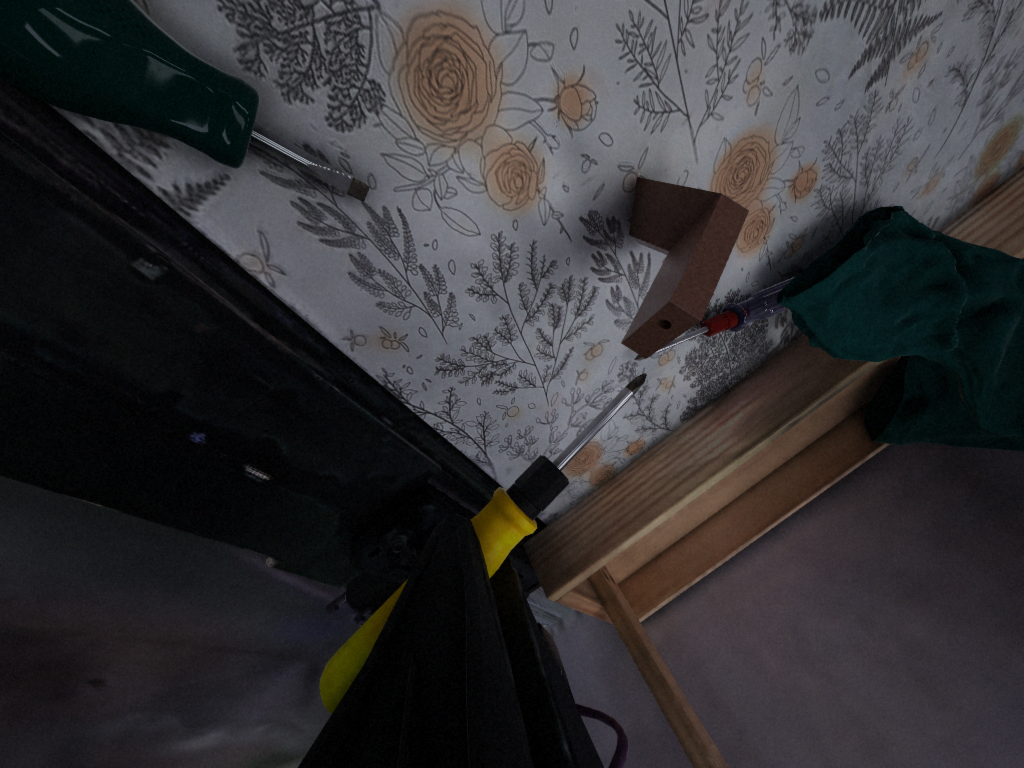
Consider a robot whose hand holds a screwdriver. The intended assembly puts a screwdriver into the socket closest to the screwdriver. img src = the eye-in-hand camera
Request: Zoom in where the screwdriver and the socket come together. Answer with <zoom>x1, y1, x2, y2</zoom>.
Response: <zoom>590, 310, 750, 470</zoom>
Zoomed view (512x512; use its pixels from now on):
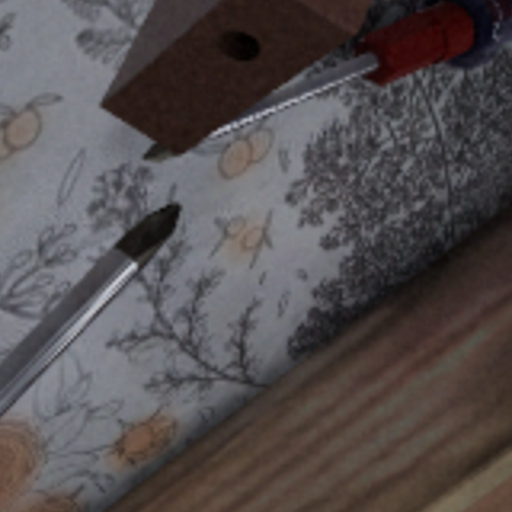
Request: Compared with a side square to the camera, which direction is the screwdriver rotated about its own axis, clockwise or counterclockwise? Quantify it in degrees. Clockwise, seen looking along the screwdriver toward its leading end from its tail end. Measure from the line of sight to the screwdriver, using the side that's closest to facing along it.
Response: Can't tell exactly from this view: somewhere between 23.0° clockwise and 10.0° counterclockwise. I'd look again from closer, or from another side.
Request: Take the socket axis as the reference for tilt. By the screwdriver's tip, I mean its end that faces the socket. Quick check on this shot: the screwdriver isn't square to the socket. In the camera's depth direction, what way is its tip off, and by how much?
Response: Toward the camera, 9.6°
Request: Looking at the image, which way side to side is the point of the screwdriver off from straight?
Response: Right
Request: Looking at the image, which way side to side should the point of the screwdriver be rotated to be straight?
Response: Left
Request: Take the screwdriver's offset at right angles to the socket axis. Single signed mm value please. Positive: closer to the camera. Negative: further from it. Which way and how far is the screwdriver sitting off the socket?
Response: -2
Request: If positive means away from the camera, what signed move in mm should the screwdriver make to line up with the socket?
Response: -2 mm
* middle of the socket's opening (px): (238, 45)
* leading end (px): (177, 205)
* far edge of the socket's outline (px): (232, 58)
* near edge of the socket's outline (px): (244, 32)
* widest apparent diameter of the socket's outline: 45 px
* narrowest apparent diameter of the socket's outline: 28 px
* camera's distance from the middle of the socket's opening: 14.9 cm
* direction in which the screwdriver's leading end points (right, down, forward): [0.71, -0.70, 0.11]
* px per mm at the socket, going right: 9.1
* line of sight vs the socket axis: 50.7°
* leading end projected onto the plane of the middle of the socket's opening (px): (245, 61)
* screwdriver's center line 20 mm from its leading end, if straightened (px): (107, 354)
